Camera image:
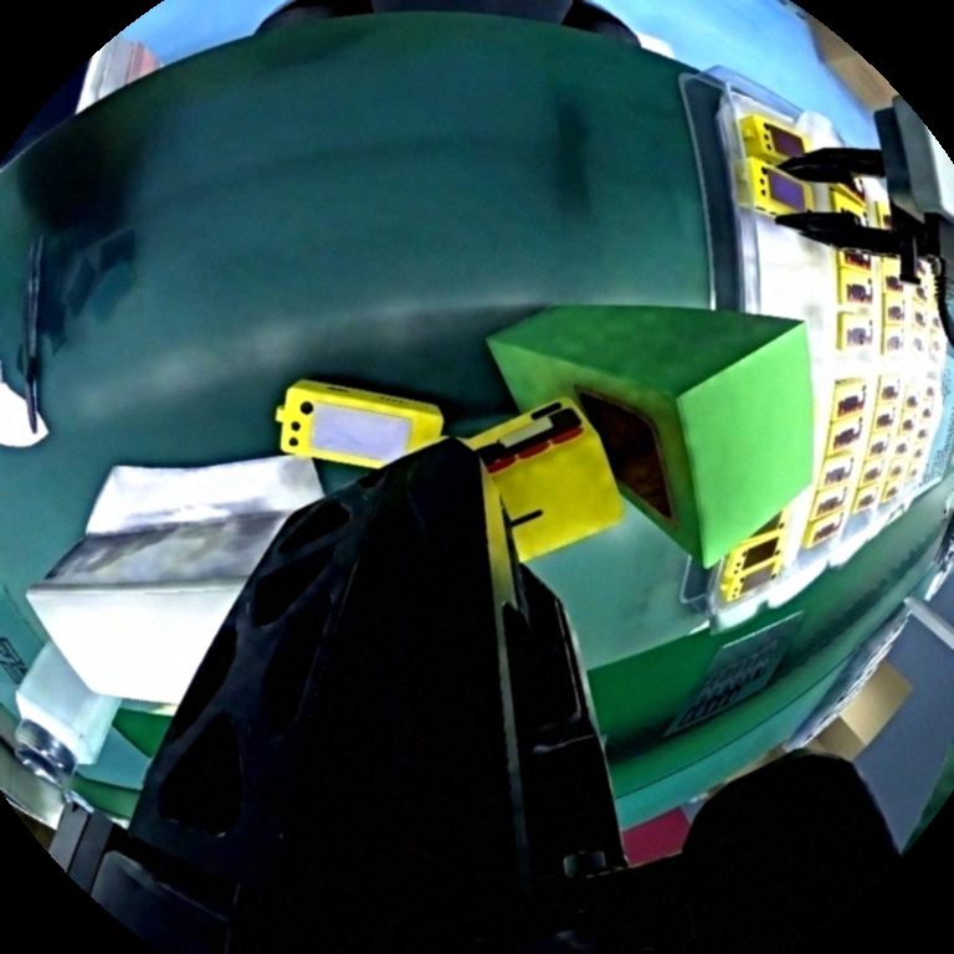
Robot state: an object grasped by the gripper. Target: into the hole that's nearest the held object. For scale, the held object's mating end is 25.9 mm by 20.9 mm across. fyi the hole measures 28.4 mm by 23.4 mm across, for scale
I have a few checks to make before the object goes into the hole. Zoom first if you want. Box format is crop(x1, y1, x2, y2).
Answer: crop(470, 280, 730, 540)
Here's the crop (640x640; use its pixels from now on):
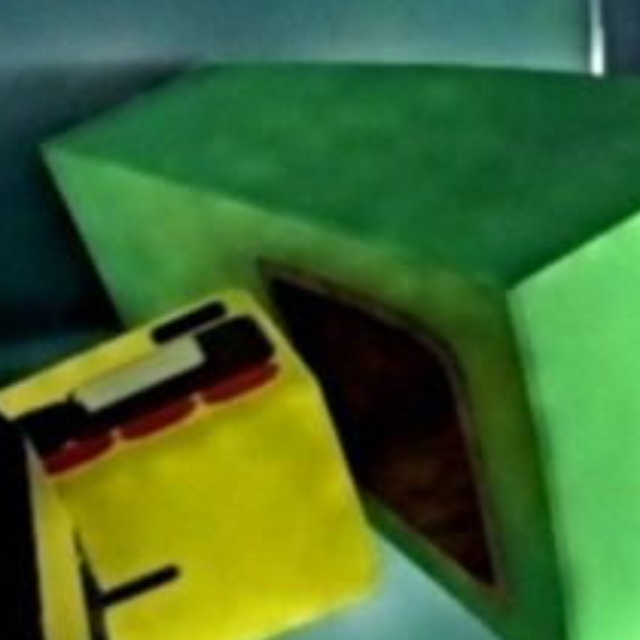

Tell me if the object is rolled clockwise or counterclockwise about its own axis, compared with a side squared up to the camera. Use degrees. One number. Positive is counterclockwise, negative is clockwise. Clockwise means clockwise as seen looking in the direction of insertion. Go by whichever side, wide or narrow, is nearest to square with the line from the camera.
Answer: -28

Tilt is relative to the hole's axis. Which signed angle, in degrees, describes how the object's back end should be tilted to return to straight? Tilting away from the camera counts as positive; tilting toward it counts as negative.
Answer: -11°

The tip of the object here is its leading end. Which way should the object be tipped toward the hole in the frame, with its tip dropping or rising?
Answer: rising

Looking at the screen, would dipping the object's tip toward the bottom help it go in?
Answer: No

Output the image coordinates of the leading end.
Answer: [314, 421]

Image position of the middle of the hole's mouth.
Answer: [378, 420]

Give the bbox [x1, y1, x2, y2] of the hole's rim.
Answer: [264, 267, 498, 598]

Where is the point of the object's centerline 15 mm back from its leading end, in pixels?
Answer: [154, 491]

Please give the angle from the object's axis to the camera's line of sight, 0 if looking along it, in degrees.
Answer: 84°

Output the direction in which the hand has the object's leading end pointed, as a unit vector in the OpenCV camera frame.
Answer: [0.90, -0.39, -0.20]

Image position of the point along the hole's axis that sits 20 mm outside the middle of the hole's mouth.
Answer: [180, 533]

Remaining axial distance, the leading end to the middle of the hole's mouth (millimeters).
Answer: 5.2 mm

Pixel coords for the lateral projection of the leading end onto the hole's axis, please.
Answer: [329, 448]

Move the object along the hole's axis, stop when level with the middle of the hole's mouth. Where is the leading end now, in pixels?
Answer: [364, 393]
